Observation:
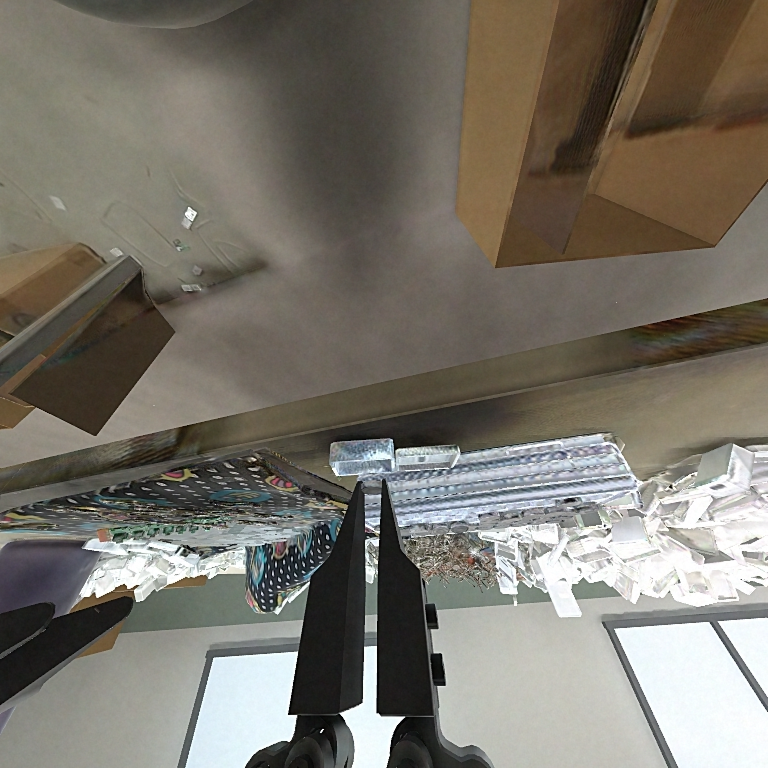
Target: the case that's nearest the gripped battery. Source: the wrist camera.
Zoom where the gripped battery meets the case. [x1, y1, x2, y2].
[320, 430, 450, 560]
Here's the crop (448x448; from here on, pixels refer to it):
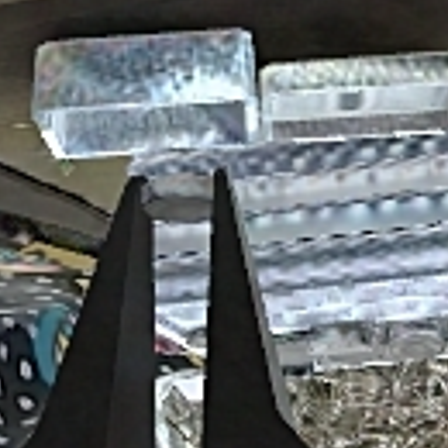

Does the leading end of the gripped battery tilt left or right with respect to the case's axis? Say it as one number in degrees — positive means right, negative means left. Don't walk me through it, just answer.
+1

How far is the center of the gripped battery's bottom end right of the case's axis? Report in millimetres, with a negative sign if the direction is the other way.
+4

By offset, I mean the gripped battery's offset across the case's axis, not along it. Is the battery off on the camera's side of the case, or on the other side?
the other side

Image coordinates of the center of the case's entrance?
[150, 129]

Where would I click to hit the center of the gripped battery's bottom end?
[184, 184]

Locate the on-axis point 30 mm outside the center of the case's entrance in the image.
[152, 413]

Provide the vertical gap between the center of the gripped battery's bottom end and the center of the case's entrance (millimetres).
6 mm

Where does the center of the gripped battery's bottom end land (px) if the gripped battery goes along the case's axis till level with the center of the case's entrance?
[183, 138]
